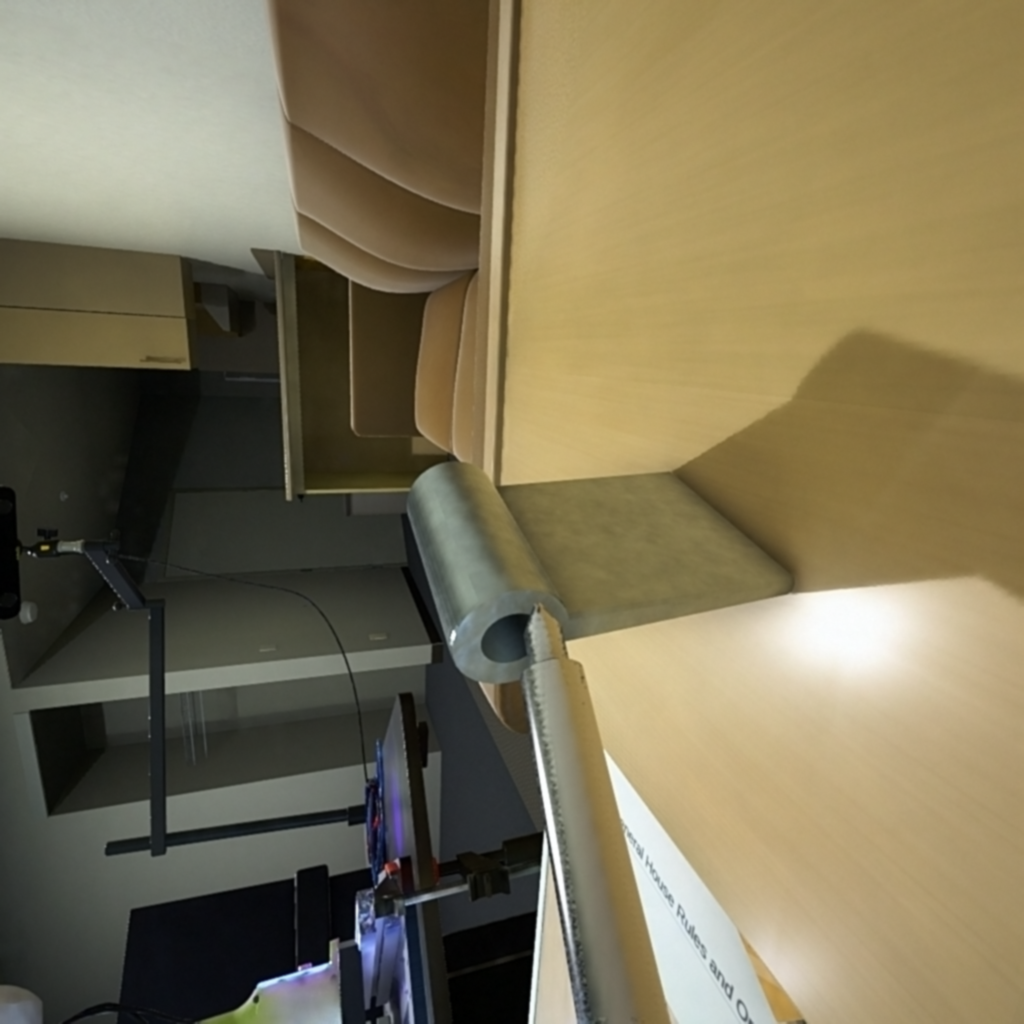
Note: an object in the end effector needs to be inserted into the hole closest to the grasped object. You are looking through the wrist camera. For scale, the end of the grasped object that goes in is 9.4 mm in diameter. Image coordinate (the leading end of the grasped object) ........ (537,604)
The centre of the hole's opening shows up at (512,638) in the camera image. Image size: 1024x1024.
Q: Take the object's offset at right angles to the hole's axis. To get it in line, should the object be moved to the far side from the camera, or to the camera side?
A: To the far side from the camera, 7 mm.
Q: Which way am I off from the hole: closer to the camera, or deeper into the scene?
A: Closer to the camera.
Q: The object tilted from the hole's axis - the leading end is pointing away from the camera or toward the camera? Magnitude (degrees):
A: Toward, 13 deg
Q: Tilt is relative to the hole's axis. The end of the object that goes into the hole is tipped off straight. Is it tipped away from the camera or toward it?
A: toward
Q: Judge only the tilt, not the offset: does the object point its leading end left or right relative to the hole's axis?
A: Right
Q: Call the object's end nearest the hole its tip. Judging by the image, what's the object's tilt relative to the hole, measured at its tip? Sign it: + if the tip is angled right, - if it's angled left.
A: 13°
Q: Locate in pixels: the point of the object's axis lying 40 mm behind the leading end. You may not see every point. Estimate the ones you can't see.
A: (597,901)
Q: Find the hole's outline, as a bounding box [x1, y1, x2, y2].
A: [480, 613, 542, 662]
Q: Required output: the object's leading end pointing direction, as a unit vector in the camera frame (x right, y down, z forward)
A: [-0.14, -0.74, 0.66]
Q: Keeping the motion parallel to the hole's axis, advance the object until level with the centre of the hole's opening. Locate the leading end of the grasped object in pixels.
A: (531,593)
